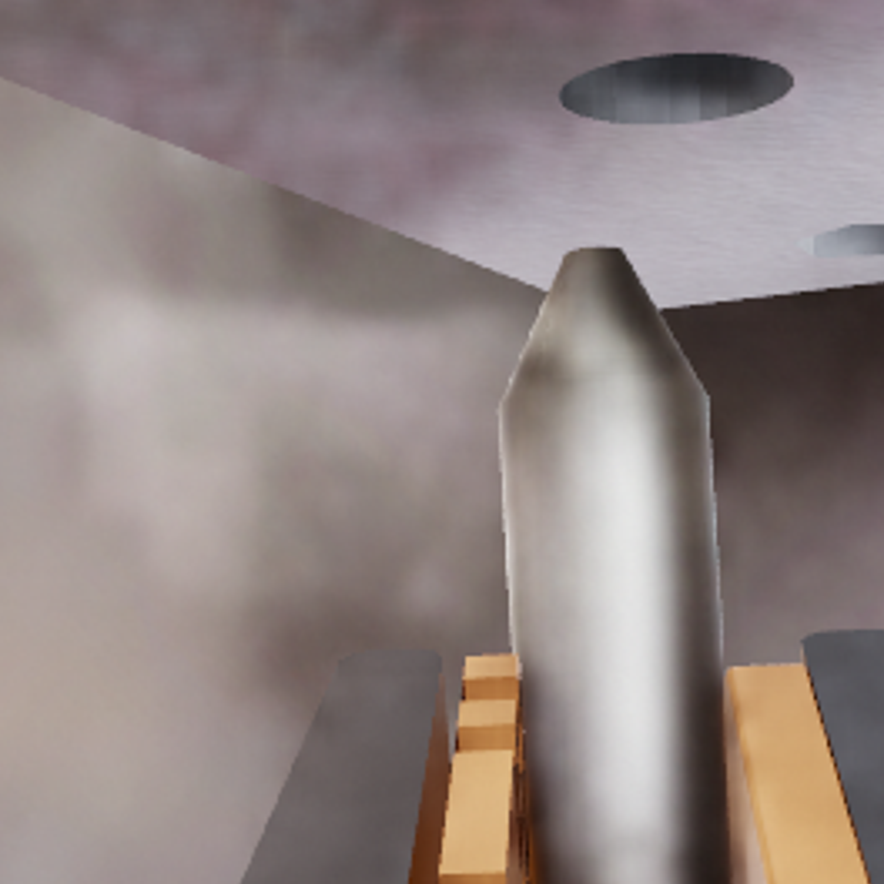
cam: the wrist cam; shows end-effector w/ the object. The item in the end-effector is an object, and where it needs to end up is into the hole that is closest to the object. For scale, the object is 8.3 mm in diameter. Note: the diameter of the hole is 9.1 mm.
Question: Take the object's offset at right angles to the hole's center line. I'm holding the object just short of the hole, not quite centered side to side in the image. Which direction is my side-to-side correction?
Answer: Rightward.
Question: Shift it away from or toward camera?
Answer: Toward
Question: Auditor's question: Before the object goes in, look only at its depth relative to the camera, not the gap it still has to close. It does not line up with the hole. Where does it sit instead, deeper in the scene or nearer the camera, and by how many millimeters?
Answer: Deeper in the scene, 2 mm
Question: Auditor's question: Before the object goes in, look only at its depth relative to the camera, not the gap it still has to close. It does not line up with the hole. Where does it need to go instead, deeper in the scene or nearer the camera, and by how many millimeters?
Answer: Nearer the camera, 2 mm
